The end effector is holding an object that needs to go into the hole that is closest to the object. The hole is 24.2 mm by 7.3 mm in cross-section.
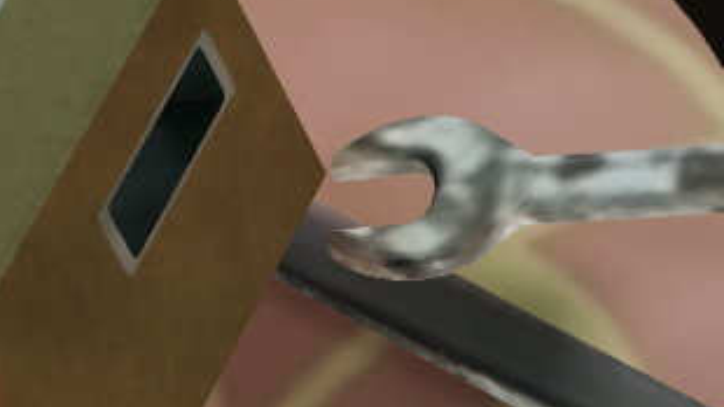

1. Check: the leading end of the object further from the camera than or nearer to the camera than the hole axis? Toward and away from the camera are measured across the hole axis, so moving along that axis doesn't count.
Further

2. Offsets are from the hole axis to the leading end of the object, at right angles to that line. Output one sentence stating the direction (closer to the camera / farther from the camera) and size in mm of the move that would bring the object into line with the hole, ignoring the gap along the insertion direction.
Move it 9.3 mm closer to the camera.

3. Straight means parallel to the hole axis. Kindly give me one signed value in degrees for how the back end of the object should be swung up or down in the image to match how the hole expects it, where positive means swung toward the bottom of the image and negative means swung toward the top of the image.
+2.3°

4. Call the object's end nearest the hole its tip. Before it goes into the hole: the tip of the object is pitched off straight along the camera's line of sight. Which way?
Toward the lens

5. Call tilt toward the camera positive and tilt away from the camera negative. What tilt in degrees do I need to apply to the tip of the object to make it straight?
-17.2°

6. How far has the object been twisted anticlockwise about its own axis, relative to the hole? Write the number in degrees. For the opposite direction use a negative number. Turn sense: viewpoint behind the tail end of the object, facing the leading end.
6.6

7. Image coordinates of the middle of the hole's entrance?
(167, 151)

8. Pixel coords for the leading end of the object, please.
(327, 203)

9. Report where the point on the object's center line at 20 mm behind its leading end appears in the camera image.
(524, 191)

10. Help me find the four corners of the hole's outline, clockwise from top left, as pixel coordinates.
(199, 43), (226, 96), (135, 261), (106, 208)

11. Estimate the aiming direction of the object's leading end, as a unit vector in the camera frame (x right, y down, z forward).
[-0.94, 0.07, 0.33]

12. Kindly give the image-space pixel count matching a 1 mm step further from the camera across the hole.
5.4

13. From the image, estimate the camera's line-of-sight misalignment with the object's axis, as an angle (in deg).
76.0

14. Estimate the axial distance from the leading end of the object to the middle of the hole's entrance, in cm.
1.30

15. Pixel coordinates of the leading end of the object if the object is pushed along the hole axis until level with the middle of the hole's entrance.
(218, 205)
